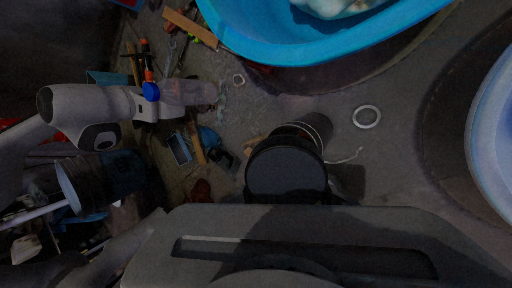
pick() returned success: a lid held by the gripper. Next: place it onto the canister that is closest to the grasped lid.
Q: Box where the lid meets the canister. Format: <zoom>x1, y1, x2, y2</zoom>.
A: <zoom>240, 100, 410, 270</zoom>
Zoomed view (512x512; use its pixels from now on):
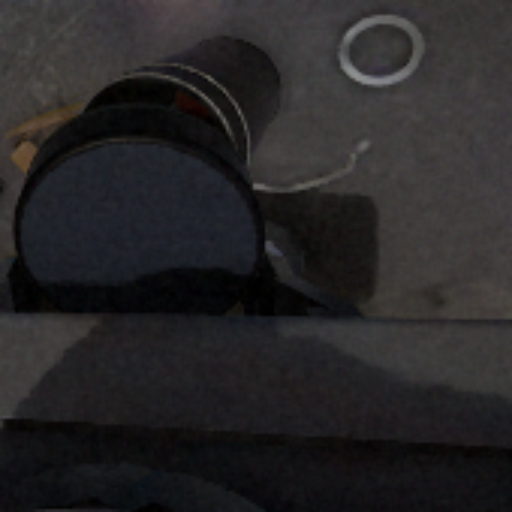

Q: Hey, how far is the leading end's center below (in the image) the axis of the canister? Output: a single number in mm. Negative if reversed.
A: 1.6

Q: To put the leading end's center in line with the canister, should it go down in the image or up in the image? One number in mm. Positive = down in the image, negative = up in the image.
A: -1.6

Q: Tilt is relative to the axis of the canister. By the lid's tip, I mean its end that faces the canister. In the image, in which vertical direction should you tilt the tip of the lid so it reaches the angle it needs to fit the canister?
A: Down

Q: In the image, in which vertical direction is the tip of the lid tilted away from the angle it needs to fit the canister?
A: Up

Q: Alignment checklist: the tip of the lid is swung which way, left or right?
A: left

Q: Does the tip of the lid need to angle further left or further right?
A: Further right

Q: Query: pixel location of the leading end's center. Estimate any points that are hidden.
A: [133, 207]

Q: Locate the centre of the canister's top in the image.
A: [146, 158]

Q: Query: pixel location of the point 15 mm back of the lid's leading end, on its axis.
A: [133, 231]

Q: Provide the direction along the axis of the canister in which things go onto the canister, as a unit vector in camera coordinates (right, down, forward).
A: [0.50, -0.26, 0.83]

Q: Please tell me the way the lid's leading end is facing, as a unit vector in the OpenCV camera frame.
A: [0.16, -0.40, 0.90]

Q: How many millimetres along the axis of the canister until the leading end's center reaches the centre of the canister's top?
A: Unclear at this size: probably 42 to 65 mm. A closer look would help.

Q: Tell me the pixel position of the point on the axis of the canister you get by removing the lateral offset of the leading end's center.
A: [104, 196]

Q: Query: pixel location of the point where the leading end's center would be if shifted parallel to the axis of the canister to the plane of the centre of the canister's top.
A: [171, 166]
